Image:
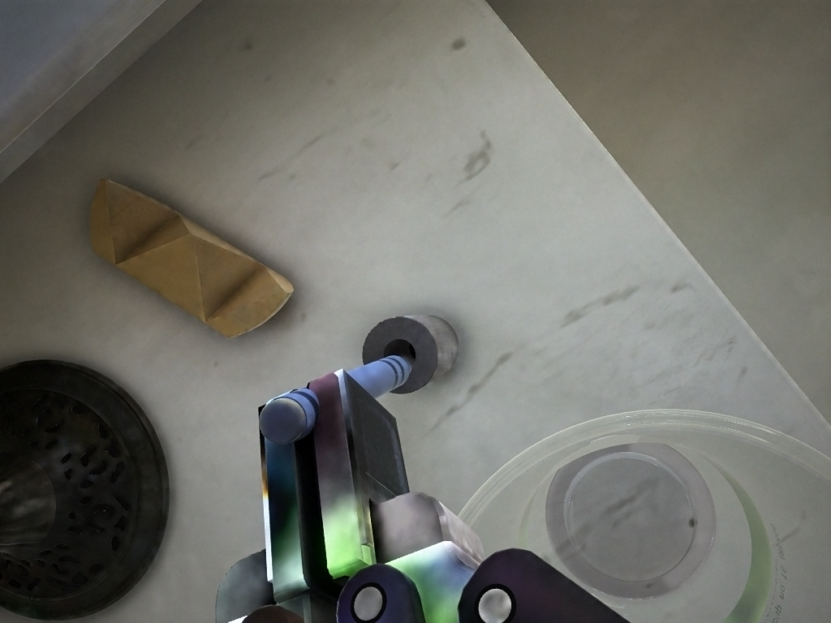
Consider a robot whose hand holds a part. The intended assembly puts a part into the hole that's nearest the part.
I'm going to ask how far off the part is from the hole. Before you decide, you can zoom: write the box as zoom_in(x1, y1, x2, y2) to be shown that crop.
zoom_in(360, 310, 460, 410)
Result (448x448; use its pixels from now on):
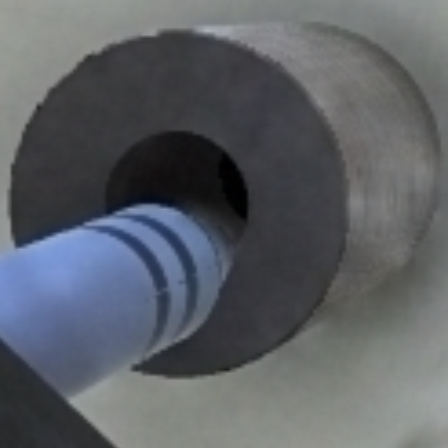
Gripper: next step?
Swing the part's tail end 4° to the right and 2° toward the top of the picture, pivoting on its leading end. Move the part 3.3 mm to the left and 2.3 mm toward the top of the picture. Then push it straight in.
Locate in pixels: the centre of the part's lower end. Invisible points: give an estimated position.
[206, 250]
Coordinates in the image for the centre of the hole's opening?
[176, 204]
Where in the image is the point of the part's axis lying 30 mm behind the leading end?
[59, 316]
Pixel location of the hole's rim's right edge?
[248, 205]
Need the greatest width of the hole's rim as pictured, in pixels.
147 px
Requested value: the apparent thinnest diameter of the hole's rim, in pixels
143 px
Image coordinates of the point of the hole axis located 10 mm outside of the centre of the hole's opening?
[142, 215]
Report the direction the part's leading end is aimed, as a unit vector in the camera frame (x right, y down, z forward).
[0.24, -0.04, 0.97]
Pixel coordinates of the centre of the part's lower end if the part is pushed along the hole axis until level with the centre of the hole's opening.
[228, 241]
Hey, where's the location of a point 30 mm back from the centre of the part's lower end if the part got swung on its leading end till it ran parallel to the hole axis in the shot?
[95, 295]
